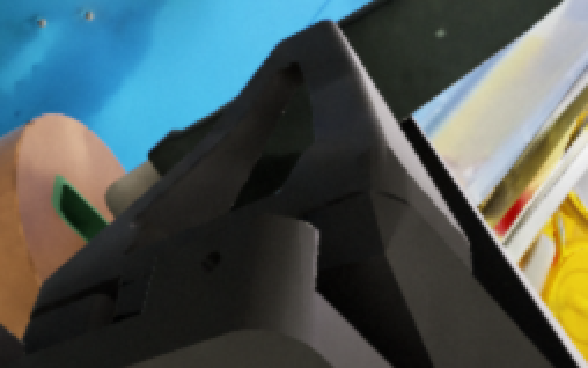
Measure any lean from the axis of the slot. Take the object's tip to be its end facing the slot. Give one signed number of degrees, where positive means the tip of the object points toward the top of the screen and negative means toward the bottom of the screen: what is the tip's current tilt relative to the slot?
-6
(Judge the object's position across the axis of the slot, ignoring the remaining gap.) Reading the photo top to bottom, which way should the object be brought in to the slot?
Toward the top
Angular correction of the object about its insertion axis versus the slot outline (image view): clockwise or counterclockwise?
counterclockwise
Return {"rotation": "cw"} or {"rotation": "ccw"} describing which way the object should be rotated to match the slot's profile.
{"rotation": "ccw"}
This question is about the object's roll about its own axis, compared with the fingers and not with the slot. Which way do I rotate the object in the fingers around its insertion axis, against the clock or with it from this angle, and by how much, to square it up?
Against the clock, 16°
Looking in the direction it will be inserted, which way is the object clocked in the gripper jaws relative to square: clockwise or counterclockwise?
Clockwise
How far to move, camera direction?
5.6 mm toward the camera.
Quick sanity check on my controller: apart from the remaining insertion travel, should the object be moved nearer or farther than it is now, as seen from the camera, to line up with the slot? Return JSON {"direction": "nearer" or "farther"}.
{"direction": "nearer"}
